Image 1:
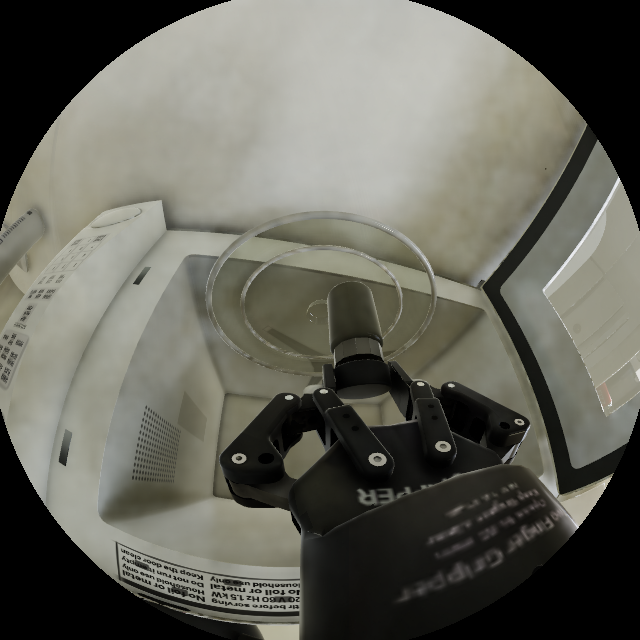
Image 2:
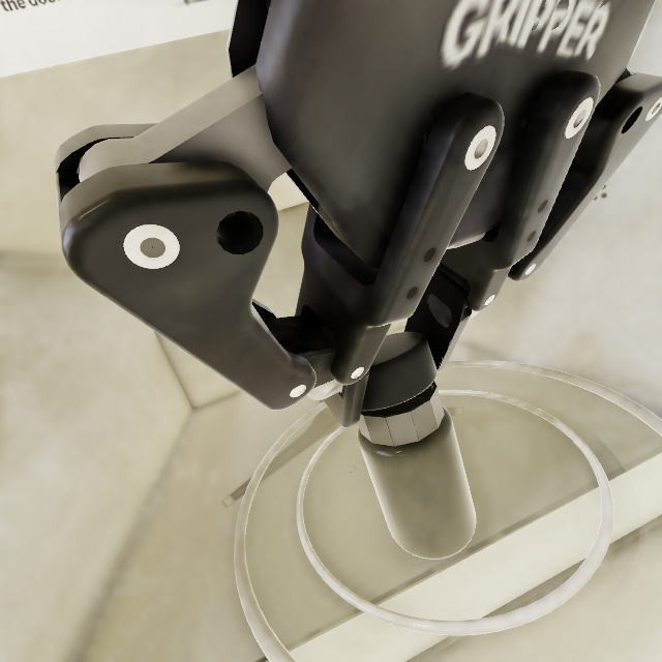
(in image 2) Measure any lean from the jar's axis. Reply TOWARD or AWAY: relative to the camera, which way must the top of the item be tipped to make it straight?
TOWARD

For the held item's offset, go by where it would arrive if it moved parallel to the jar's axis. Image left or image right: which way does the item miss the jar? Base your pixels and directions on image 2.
Image left

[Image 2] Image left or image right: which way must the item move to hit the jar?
Image right

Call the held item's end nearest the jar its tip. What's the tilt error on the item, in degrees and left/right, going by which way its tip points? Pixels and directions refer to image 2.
3° right

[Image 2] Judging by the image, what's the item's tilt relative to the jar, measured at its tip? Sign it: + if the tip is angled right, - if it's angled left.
3°
